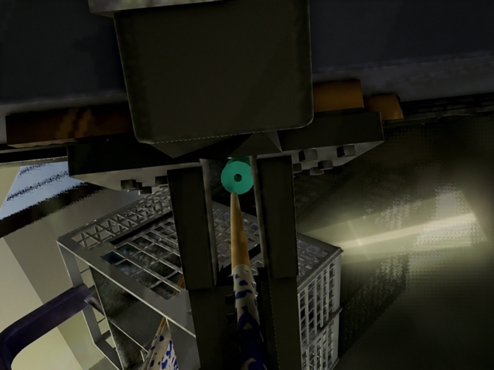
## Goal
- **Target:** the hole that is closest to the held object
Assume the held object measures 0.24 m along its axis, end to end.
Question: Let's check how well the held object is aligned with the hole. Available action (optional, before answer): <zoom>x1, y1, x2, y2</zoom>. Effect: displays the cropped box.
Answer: <zoom>180, 140, 280, 240</zoom>
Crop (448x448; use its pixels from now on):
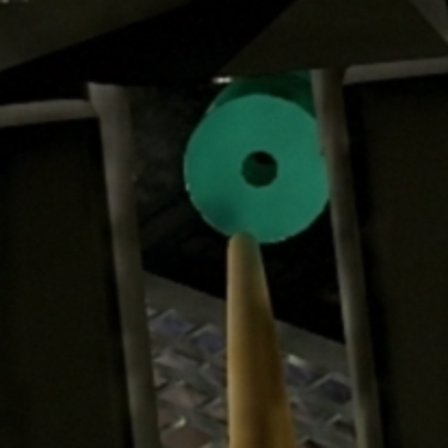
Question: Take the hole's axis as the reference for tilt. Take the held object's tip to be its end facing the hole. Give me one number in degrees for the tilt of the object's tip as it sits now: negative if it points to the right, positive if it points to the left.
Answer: +5°
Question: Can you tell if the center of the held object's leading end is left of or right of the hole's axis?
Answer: Left
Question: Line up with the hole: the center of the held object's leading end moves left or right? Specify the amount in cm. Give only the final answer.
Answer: 0.2 cm right
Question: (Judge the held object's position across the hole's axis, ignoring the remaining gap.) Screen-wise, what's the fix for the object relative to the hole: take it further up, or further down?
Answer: Take it further up on the screen.
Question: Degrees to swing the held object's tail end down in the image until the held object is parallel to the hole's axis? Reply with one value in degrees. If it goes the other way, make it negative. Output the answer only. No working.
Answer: 1
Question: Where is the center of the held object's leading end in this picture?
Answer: (243, 245)
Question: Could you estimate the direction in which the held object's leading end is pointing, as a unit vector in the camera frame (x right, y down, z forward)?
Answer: [-0.05, -0.17, 0.98]
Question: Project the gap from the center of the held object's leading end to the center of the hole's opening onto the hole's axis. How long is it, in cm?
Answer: Can't tell exactly when looking along the axis: roughly 0.8 to 4 cm. A look from the side would settle it.
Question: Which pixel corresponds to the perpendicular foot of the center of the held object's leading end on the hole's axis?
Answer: (253, 184)
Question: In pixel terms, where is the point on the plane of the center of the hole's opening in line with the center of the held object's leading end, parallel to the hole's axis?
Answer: (249, 227)
